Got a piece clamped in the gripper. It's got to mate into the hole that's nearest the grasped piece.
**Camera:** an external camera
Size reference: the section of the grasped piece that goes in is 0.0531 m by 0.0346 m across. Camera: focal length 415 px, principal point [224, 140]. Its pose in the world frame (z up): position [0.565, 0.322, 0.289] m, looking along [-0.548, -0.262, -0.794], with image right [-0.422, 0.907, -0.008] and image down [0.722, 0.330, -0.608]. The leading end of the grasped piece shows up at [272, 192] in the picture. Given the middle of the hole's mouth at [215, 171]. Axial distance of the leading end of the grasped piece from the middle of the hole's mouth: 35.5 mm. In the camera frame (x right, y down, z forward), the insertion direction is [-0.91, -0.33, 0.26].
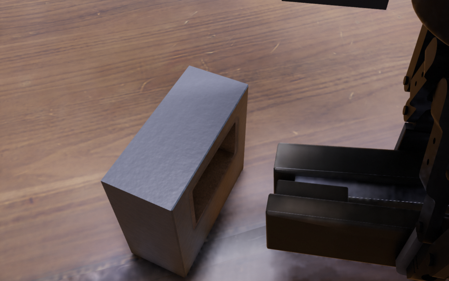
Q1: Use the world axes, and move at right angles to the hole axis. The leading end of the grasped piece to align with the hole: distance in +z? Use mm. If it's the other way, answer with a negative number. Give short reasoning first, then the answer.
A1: Move down in the image ≈ 0.2 mm, along [0.86, 0.00, -0.50]
Move away from the camera ≈ 0.4 mm, along [-0.50, 0.00, -0.86]
z: 0.2 × -0.5 + 0.4 × -0.86 = -0.4 mm
Answer: -0.4
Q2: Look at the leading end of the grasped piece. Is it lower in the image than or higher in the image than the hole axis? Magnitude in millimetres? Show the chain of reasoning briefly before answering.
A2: Leading end at [272, 192], hole at [215, 171]
Gap along the axis ≈ 35.5 mm
Pushed straight in, it lands at [215, 170]
Its miss has a component of 0.3 px up in the image
Scale that way ≈ 1.7 px/mm
Offset = 0.3 / 1.7 = 0.2 mm
Answer: Higher, 0.2 mm
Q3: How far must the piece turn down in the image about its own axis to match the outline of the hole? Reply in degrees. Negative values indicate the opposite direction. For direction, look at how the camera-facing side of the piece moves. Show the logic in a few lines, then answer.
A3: Across its leading end, its midline runs from [265, 232] to [278, 158]
Matched to the hole, that would run from [265, 234] to [278, 156]
So it's rolled about 5° up in the image
Answer: +5
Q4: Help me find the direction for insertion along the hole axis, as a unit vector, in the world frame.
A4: [0.00, -1.00, 0.00]
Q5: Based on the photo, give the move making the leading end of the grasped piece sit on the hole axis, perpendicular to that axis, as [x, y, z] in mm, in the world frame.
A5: [0.0, 0.0, -0.5]
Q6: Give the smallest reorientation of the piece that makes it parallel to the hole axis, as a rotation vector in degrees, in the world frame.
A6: [-6, 0, -13]
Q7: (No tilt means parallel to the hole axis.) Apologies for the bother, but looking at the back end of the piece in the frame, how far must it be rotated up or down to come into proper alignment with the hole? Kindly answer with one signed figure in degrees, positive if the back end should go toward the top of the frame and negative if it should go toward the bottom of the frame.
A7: -15°
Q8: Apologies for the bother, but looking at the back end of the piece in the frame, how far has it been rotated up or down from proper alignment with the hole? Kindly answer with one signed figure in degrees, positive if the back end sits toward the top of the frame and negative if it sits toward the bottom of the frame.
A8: +15°
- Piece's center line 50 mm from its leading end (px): [364, 203]
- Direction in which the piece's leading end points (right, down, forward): [-0.97, -0.09, 0.21]
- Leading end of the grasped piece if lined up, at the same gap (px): [272, 192]
